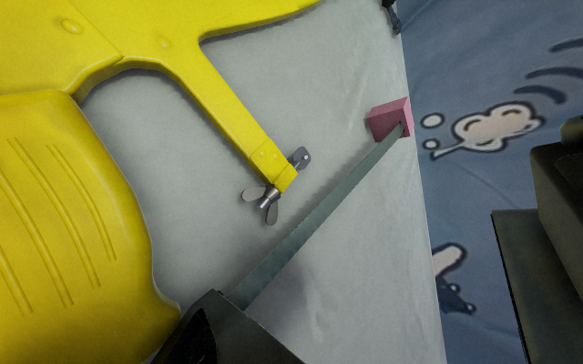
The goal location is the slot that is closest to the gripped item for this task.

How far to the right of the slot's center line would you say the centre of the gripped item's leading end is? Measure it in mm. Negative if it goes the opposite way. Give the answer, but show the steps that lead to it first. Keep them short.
Leading end at (401, 128), slot at (402, 126)
Gap along the axis ≈ 2.7 mm
Pushed straight in, it lands at (402, 126)
Its miss has a component of 0.1 px to the right
Scale that way ≈ 1.15 px/mm
Offset = 0.1 / 1.15 = 0.1 mm
Answer: +0.1
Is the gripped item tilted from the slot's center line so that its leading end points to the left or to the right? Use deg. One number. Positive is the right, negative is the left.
+11
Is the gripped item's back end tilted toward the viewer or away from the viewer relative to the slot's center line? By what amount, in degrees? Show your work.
Leading end at (401, 128)
50 mm back along its center line: (379, 151)
If it were straight, that would be at (389, 161)
The difference has a component of 5.7 px toward the viewer
At about 0.94 px/mm, that's 5.7 / 0.94 = 6.1 mm
Its back end leans asin(6.1 / 50) = 7° that way, so its leading end points away from the viewer
Answer: 7° toward
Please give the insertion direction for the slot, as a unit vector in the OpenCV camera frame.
[0.51, -0.70, 0.50]
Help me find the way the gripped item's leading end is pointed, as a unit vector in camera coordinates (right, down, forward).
[0.68, -0.55, 0.49]
